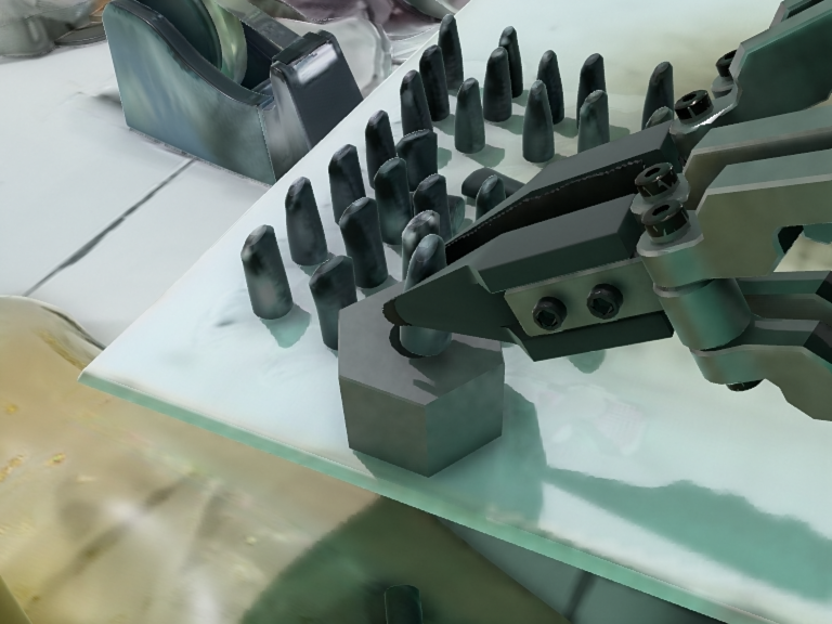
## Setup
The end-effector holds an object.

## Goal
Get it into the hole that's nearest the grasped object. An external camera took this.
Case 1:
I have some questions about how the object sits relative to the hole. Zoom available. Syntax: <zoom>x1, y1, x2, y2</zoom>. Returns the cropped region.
<zoom>340, 230, 540, 430</zoom>
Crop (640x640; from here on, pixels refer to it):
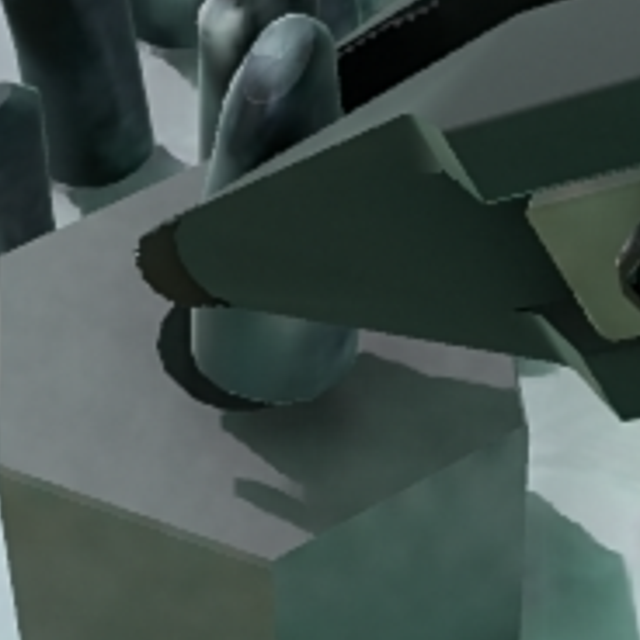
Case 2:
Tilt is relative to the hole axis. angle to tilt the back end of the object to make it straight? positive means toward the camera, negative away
+2°
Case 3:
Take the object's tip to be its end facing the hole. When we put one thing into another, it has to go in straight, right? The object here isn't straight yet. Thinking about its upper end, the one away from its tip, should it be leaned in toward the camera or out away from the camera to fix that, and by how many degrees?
In toward the camera, 2 degrees.
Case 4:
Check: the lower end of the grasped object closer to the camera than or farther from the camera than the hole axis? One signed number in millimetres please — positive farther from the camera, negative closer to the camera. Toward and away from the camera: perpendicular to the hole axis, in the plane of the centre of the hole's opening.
-4
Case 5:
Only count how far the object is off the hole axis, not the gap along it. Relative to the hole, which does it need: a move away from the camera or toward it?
away
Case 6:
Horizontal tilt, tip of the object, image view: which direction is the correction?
Right
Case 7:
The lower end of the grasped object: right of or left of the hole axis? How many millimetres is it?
right, 2 mm
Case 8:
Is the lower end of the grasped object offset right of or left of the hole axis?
right
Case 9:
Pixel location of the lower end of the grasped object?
[275, 350]
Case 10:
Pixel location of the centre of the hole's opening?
[251, 337]
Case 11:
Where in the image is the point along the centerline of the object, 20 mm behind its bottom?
[279, 116]
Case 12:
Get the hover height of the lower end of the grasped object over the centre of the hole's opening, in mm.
3 mm
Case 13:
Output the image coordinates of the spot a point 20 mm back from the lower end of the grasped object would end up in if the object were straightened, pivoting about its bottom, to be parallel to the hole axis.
[264, 123]
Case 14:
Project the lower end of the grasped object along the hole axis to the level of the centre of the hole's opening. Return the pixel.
[276, 378]
